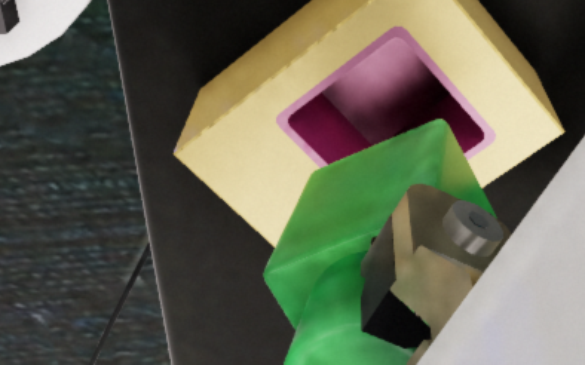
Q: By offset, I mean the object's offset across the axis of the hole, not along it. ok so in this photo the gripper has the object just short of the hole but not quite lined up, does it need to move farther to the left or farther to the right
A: farther to the left
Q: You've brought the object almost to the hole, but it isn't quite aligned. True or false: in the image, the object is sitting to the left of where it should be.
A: False
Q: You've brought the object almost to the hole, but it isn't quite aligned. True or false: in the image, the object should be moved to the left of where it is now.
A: True
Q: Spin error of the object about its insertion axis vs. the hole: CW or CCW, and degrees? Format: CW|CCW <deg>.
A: CW 11.3
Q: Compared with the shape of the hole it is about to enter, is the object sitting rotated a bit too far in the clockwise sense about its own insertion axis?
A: Yes
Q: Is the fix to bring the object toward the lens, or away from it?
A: Toward the lens, 2 mm.
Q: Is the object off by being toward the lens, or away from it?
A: Away from the lens, 2 mm.
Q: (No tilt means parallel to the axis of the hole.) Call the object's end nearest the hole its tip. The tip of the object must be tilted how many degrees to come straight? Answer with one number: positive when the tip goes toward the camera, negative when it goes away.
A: +6.2°
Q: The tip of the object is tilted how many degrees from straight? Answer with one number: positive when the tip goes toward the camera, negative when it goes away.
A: -6.2°
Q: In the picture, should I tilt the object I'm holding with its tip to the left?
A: Yes
